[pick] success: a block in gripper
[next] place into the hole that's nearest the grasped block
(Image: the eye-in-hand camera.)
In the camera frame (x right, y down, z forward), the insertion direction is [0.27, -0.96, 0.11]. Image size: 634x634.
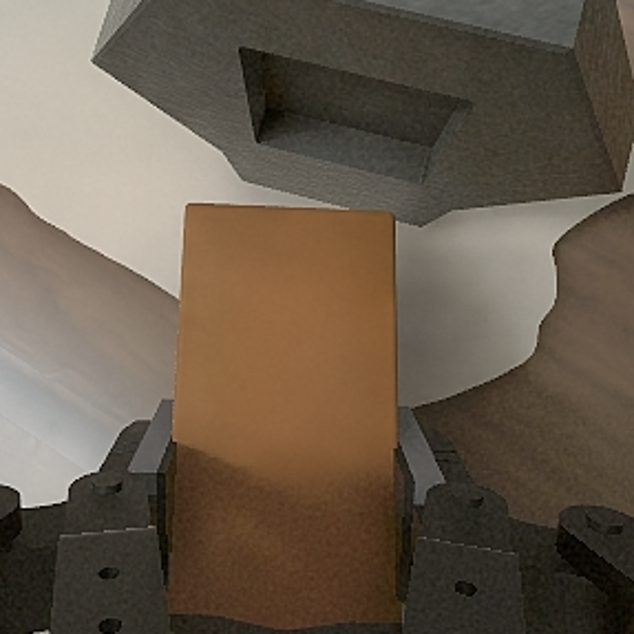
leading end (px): (287, 242)
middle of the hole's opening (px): (345, 126)
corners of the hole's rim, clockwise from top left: (237, 45), (477, 102), (422, 185), (255, 143)
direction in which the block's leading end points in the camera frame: [0.06, -0.97, 0.24]
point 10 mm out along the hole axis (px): (333, 170)
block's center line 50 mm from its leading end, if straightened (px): (228, 453)
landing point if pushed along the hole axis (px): (316, 141)
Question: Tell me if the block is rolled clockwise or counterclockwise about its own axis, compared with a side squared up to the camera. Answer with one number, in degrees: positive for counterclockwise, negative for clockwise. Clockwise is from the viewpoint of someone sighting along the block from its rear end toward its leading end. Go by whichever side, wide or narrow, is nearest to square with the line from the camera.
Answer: 0
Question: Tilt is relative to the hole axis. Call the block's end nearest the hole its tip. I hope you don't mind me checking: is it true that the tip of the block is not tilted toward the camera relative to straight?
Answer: Yes
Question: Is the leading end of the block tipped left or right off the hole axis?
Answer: left
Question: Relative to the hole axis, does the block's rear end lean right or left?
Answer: right
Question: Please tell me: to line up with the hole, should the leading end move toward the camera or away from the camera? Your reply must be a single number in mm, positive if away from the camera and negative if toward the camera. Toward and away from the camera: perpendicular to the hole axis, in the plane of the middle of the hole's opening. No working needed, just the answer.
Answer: -14
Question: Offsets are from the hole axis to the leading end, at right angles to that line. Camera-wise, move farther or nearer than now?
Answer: Nearer
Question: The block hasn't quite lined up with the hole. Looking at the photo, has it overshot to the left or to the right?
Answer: It has overshot to the left.
